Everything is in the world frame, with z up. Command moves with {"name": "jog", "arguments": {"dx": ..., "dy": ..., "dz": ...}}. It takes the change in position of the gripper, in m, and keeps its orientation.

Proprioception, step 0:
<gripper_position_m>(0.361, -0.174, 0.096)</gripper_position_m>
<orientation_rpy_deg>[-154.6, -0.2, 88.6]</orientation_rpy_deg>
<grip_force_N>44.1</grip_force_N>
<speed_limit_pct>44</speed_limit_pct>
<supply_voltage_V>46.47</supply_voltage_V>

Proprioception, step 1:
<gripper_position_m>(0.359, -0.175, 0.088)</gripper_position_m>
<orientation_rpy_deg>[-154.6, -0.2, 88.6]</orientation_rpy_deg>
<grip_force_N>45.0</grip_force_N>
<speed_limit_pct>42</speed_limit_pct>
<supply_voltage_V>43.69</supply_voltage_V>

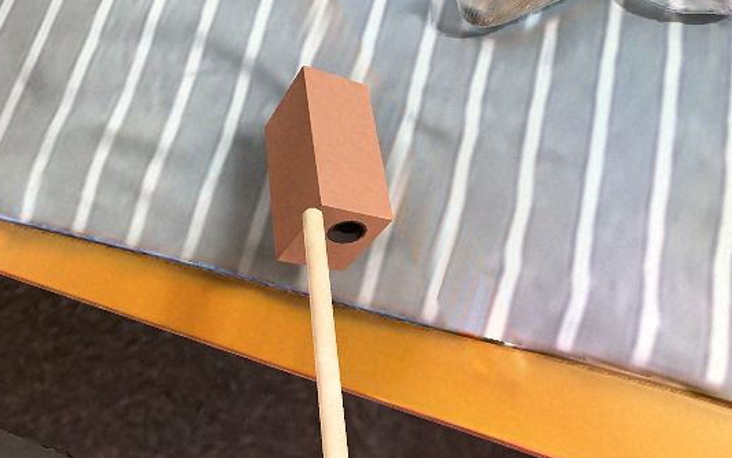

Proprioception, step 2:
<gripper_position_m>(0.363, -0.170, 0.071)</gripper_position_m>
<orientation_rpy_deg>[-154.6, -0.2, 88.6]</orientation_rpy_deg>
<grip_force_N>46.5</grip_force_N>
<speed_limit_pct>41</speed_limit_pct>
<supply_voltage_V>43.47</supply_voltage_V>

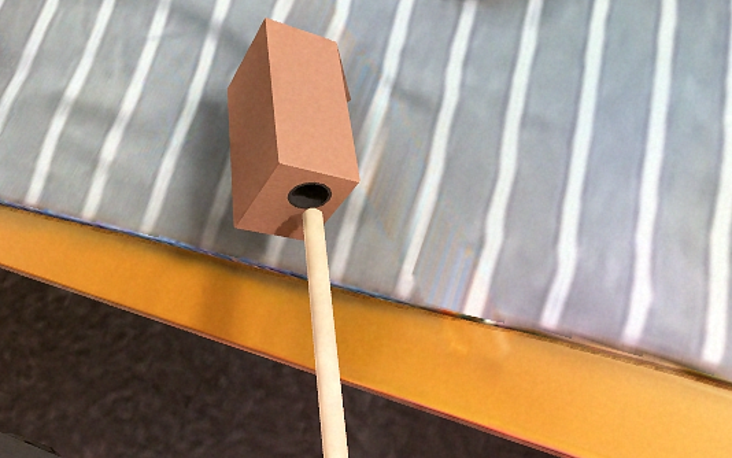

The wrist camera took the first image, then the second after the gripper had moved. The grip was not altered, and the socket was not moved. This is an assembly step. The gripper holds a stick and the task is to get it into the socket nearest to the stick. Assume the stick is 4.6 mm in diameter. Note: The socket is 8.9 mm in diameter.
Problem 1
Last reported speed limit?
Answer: 41%

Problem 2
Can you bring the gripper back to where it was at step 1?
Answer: {"name": "jog", "arguments": {"dx": -0.004, "dy": -0.005, "dz": 0.017}}
